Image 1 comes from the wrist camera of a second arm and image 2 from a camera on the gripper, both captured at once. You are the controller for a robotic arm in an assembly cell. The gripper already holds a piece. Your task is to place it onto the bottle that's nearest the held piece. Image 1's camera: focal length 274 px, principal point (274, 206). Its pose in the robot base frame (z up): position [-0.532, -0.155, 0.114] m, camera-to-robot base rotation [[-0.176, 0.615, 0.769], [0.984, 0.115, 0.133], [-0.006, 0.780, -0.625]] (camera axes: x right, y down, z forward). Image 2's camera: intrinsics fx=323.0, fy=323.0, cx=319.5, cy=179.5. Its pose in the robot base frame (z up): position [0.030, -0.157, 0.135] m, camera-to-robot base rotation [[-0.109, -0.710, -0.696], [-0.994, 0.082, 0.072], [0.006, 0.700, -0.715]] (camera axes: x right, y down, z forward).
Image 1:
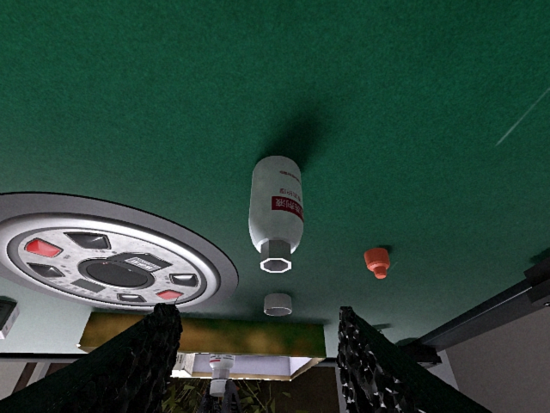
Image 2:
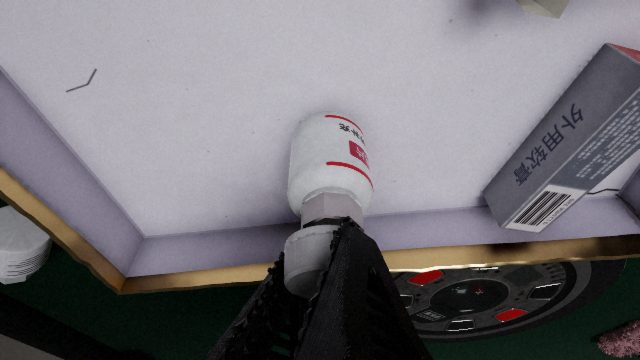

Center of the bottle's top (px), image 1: (220, 379)
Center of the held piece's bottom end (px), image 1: (221, 381)
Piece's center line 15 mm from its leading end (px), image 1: (220, 394)
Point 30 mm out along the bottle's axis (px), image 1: (217, 405)
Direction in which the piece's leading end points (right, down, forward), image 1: [-0.01, -0.71, 0.70]
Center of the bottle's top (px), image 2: (331, 235)
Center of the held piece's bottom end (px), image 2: (325, 245)
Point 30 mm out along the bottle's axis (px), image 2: (335, 315)
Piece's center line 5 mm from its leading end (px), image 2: (325, 258)
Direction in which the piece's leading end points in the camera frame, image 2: [-0.02, -0.77, 0.64]
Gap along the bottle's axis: 3.2 mm
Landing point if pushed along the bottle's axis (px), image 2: (325, 238)
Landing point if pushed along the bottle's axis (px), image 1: (222, 379)
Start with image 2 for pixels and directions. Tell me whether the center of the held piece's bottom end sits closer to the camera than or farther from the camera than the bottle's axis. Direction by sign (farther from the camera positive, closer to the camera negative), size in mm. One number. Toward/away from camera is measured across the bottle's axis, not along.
+1.8
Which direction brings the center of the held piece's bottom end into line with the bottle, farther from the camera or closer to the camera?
Closer
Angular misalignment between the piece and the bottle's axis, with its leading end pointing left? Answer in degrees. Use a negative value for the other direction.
+0.7
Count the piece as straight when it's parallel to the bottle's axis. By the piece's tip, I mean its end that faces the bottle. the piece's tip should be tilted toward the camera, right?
no
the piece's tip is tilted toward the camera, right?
yes
